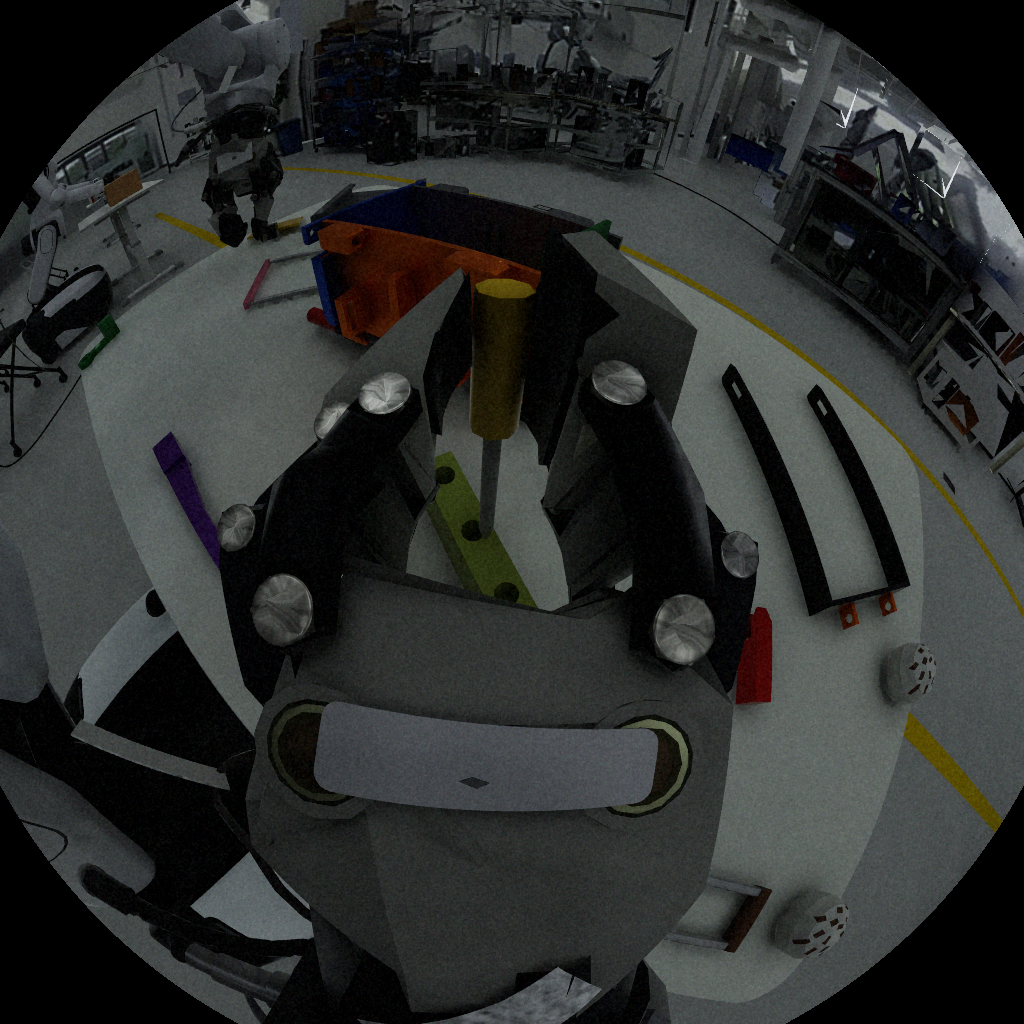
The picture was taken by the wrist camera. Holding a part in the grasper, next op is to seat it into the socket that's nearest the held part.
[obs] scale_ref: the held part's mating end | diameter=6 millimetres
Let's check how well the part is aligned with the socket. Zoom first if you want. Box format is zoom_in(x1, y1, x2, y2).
zoom_in(430, 450, 550, 570)
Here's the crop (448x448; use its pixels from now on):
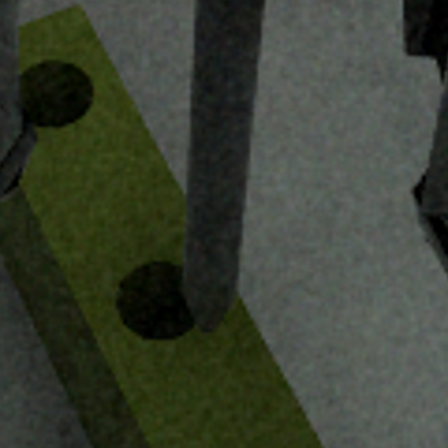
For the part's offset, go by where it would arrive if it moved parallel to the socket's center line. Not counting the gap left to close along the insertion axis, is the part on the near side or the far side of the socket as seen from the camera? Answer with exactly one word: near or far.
near
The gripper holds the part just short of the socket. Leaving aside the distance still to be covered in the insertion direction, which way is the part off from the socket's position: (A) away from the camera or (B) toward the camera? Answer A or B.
B
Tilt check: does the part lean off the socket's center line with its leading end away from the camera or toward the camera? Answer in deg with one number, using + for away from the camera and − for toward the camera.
-9.2
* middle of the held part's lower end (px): (207, 327)
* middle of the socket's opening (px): (159, 300)
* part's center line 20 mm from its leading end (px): (214, 215)
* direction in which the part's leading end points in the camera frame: [-0.09, 0.62, 0.78]
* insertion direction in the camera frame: [-0.10, 0.48, 0.87]
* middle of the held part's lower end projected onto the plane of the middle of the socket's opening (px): (205, 348)
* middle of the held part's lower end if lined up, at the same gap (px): (160, 278)
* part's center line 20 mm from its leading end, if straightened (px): (214, 242)
